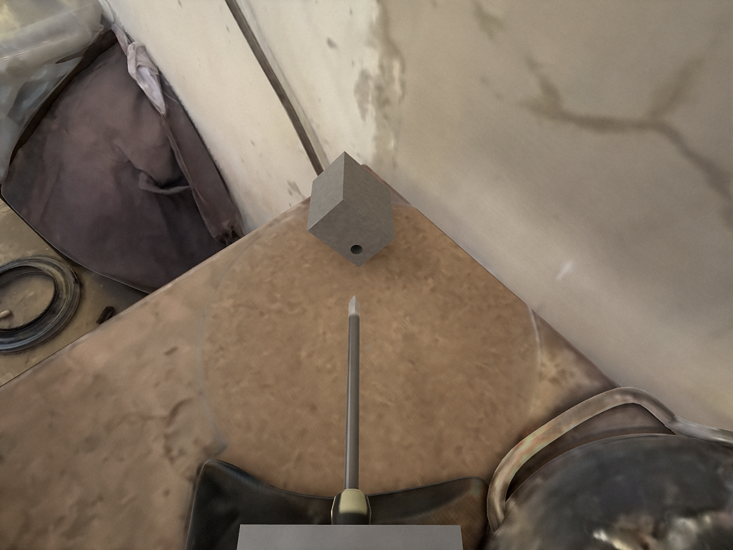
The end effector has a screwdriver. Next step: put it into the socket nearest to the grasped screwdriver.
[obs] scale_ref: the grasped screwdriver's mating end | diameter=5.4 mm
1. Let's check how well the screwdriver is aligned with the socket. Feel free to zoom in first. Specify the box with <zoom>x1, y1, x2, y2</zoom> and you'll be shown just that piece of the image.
<zoom>280, 230, 430, 380</zoom>
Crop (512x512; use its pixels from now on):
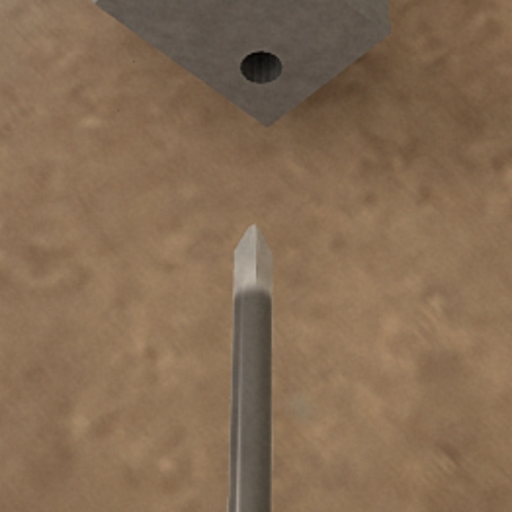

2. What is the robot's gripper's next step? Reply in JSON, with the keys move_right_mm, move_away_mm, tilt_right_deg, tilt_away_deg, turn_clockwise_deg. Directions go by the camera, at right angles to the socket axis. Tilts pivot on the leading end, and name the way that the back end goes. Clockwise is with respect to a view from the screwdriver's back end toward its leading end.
{"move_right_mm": 1.0, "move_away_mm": -1.7, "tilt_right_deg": 0, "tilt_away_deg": -2, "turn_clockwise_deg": 0}

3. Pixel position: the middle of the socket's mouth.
x=261, y=67

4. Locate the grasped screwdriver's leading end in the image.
x=253, y=226

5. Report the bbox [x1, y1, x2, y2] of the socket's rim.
[240, 51, 282, 83]

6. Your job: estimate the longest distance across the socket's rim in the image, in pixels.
43 px

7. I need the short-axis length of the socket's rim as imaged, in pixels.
32 px

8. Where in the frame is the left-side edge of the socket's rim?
x=240, y=67

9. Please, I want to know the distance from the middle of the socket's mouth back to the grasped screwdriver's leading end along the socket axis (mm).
32.6 mm

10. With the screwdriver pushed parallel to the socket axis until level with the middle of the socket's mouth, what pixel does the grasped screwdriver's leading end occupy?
x=254, y=76
